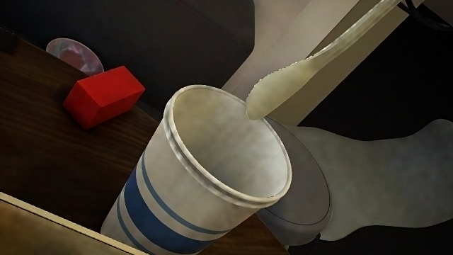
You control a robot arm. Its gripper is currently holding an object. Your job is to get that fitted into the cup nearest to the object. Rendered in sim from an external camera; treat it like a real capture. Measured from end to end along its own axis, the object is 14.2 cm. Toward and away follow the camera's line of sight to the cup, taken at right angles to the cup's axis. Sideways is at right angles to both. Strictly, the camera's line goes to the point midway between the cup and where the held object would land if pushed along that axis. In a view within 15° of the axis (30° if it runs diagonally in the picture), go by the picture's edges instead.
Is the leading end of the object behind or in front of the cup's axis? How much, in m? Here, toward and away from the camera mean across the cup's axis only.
0.0037 m in front
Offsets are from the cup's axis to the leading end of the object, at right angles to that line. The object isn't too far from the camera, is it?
No, it isn't.
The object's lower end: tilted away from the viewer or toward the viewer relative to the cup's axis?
toward
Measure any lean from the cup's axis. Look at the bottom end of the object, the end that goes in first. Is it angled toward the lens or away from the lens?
toward
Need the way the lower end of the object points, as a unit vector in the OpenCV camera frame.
[-0.76, 0.62, 0.20]
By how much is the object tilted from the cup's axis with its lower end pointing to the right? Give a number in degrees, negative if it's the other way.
-8
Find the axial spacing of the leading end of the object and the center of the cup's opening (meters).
0.0195
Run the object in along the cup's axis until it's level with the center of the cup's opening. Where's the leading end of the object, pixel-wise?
(229, 139)
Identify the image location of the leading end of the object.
(249, 118)
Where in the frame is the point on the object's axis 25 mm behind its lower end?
(283, 90)
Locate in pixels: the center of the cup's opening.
(233, 138)
